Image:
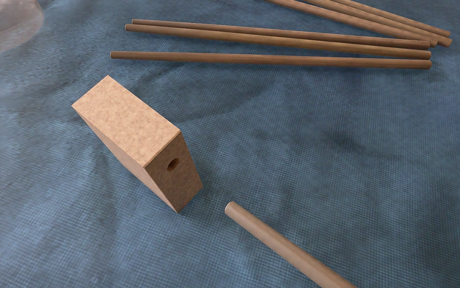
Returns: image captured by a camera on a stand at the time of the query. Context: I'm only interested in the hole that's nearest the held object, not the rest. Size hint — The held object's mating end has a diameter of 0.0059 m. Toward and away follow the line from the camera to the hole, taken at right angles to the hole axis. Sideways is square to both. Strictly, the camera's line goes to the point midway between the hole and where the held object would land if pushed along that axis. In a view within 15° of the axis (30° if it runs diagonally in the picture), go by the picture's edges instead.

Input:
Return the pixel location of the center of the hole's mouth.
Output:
(173, 164)

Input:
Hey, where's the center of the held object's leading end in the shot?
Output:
(228, 206)

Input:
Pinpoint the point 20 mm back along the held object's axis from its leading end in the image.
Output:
(276, 241)

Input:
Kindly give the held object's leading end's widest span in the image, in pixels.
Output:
15 px

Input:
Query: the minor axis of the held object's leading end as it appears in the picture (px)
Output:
5 px

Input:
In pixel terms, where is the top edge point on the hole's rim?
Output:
(178, 158)

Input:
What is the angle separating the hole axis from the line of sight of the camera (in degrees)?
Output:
65°

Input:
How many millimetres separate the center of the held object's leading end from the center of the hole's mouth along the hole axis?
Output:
29.3 mm

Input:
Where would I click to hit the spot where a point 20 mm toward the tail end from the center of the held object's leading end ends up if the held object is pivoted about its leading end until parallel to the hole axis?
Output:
(275, 244)

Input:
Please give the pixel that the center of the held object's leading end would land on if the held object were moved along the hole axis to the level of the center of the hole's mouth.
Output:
(169, 158)

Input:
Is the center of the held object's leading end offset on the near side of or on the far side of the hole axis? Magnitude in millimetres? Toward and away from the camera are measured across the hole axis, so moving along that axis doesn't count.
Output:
near side, 6.3 mm

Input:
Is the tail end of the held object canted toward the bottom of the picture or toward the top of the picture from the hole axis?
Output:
up

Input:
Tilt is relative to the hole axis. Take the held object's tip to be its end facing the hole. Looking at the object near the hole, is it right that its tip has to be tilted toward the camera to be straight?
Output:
Yes

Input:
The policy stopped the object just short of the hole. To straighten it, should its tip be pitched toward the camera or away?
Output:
Its tip should be pitched toward the camera.

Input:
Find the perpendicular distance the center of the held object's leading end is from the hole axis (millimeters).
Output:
6.4 mm
